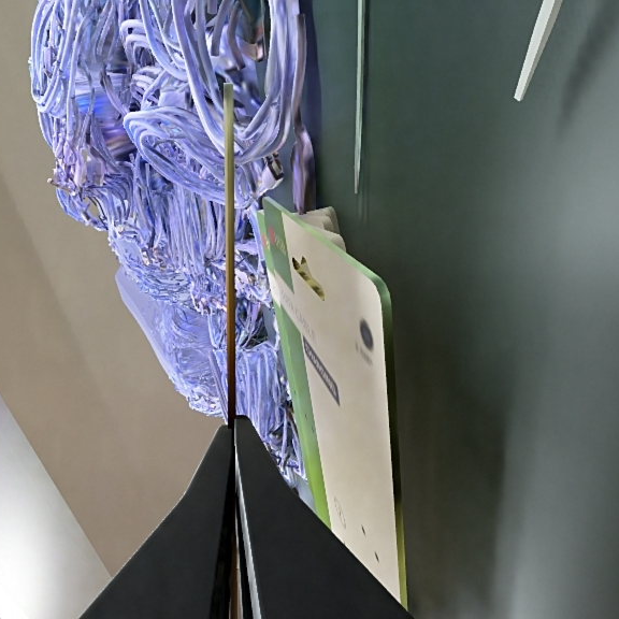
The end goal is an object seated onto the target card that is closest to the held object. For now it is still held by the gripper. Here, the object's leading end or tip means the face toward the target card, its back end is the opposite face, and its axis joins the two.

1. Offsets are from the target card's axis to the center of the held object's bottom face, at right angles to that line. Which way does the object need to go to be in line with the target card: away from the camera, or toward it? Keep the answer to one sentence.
It needs to go away from the camera.

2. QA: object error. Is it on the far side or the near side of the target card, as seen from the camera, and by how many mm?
Near side, 15.8 mm

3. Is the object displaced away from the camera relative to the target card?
No

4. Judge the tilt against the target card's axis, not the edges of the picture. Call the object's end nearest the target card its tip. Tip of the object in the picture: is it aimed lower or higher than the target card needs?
lower

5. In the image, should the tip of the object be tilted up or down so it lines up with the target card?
up

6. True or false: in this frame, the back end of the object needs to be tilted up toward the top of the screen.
False

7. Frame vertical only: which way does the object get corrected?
Toward the bottom

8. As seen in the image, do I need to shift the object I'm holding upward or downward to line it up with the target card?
downward

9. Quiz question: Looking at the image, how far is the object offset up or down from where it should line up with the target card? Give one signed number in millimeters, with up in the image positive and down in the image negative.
+32.5 mm
